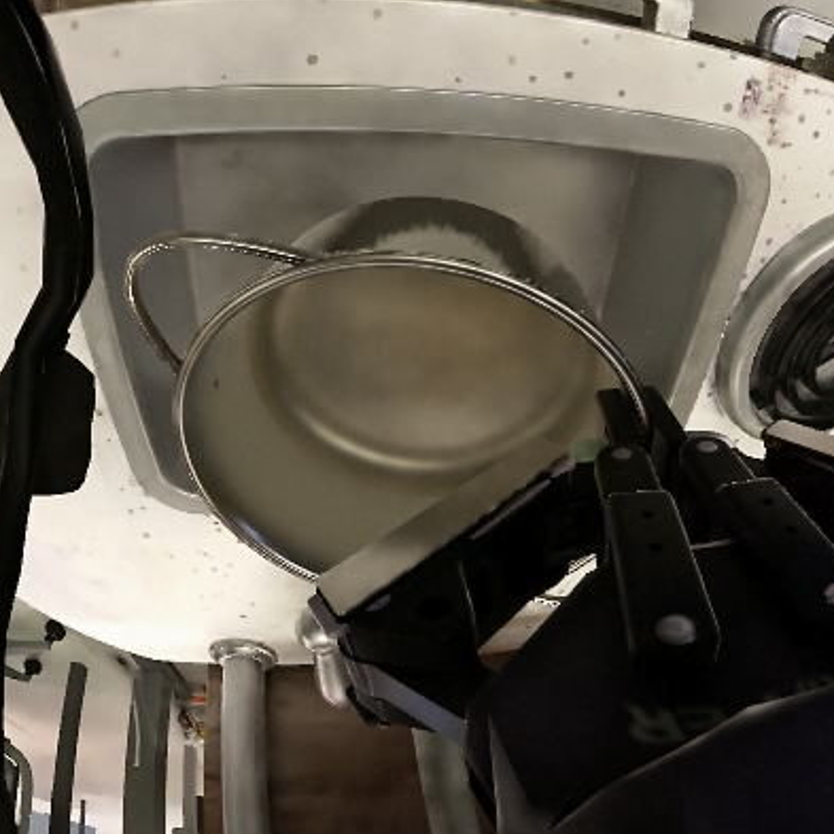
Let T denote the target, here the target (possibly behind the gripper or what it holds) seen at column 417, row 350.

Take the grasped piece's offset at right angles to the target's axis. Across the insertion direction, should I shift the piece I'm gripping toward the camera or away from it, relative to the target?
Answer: I should shift it away from the camera.

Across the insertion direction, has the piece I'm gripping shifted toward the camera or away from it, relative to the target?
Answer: It has shifted toward the camera.

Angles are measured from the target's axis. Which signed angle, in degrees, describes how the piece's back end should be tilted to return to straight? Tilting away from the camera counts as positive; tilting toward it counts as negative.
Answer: +3°

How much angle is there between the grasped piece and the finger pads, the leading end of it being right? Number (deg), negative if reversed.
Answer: 0

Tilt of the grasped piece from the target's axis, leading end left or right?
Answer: Right

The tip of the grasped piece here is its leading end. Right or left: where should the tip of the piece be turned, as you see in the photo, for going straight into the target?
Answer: left
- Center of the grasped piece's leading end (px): (425, 349)
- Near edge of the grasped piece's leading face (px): (408, 206)
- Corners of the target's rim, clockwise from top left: (80, 140), (749, 168), (641, 477), (168, 496)
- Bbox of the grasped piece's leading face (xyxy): [280, 208, 576, 456]
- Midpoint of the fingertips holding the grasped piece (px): (625, 415)
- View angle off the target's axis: 36°
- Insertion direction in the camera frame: [-0.23, -0.57, 0.79]
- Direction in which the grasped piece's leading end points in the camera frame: [-0.05, -0.55, 0.83]
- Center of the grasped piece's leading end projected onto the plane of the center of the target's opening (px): (423, 334)
